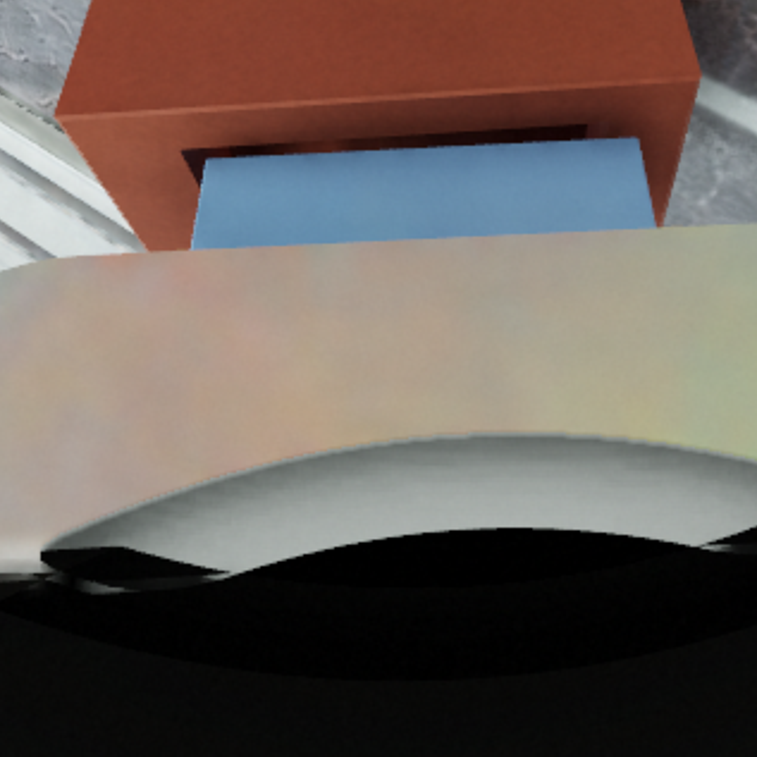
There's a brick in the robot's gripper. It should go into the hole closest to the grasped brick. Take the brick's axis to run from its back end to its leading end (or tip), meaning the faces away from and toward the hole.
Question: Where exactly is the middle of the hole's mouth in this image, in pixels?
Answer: (404, 191)
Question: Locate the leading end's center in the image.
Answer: (428, 200)
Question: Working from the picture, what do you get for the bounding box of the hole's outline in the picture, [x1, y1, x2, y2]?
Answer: [179, 122, 609, 250]
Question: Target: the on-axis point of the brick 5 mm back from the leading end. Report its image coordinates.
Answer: (429, 228)
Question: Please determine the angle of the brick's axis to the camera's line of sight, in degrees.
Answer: 61
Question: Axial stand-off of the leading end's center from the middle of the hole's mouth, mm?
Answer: 2.7 mm
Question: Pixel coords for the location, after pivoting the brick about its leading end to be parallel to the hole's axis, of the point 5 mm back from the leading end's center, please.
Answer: (429, 228)
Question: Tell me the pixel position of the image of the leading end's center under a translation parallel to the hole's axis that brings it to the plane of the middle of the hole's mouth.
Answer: (428, 185)
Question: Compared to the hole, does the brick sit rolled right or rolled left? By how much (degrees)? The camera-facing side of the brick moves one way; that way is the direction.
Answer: 1 deg right
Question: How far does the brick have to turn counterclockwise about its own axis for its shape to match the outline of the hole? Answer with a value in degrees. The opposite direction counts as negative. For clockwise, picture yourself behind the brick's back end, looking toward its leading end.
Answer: +1
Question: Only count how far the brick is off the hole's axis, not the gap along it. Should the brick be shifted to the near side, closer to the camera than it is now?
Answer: No
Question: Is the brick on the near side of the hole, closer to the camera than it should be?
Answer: Yes
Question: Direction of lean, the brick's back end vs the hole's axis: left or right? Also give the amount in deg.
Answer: 0 deg
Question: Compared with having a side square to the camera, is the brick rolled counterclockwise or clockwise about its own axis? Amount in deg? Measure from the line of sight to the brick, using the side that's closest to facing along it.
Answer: 2 deg counterclockwise
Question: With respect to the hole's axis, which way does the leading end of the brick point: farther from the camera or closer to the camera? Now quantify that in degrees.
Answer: 1 deg closer
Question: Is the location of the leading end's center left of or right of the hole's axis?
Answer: right
